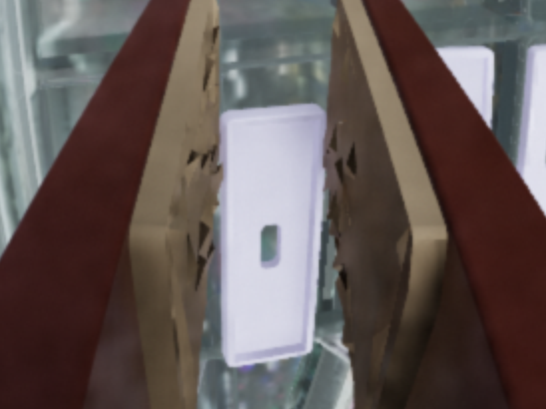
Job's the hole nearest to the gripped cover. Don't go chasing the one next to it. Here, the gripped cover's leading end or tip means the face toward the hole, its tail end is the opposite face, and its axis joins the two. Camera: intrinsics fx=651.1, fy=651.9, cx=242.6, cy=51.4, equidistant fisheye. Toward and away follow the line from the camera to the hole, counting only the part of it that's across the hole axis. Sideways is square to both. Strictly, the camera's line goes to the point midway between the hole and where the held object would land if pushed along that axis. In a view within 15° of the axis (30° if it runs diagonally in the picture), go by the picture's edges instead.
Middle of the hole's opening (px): [305, 210]
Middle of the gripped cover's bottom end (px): [266, 240]
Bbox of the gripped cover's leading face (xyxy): [218, 101, 319, 354]
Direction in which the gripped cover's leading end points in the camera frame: [-0.25, -0.26, 0.93]
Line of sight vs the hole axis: 34.0°
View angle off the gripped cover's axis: 35.6°

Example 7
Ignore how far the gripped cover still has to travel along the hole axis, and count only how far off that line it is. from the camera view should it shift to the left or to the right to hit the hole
to the right

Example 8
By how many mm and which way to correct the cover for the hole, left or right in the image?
6 mm right

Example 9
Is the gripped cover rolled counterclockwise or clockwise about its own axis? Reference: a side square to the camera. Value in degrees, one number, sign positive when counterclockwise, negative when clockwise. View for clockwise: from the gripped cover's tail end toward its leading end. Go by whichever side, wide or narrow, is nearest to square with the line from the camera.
-25.0

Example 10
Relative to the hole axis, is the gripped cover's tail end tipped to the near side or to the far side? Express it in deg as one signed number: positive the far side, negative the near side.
1.2

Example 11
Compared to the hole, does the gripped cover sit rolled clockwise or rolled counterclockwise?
Clockwise
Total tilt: 1.9°
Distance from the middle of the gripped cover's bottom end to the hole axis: 7 mm
